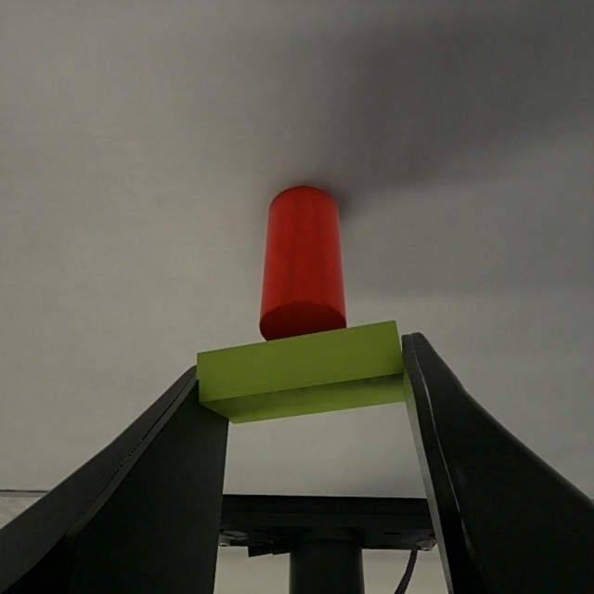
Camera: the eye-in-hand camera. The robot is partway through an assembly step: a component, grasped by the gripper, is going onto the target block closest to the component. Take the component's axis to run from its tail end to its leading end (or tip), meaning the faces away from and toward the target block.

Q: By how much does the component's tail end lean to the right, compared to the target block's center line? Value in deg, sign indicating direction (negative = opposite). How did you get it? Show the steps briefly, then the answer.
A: Leading end at (304, 353)
10 mm back along its center line: (307, 390)
If it were straight, that would be at (304, 386)
The difference has a component of 3.0 px to the right
At about 3.93 px/mm, that's 3.0 / 3.93 = 0.8 mm
Its tail end leans asin(0.8 / 10) = 5° that way, so its leading end points to the left
So: 5
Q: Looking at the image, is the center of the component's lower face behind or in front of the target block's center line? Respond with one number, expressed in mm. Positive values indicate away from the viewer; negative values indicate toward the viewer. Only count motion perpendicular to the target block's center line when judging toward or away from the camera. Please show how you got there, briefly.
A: Leading end at (304, 353), target block at (302, 329)
Gap along the axis ≈ 8.3 mm
Pushed straight on, it lands at (304, 329)
Its miss has a component of 0.5 px toward the viewer
Scale that way ≈ 2.18 px/mm
Offset = 0.5 / 2.18 = 0.2 mm
So: -0.2
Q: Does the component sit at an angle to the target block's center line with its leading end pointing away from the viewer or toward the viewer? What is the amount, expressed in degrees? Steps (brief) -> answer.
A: If it were straight, the component would be seen about 56° from end-on
It's seen about 69° from end-on
Its tail end leans 69 - 56 = 13° away from the viewer, so its leading end points toward the viewer
So: Toward, 13 degrees
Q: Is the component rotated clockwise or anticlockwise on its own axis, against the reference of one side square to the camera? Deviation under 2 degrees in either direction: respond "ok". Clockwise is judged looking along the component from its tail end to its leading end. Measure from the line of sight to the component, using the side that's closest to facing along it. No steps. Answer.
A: Anticlockwise
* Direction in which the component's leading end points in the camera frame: [-0.07, -0.88, 0.47]
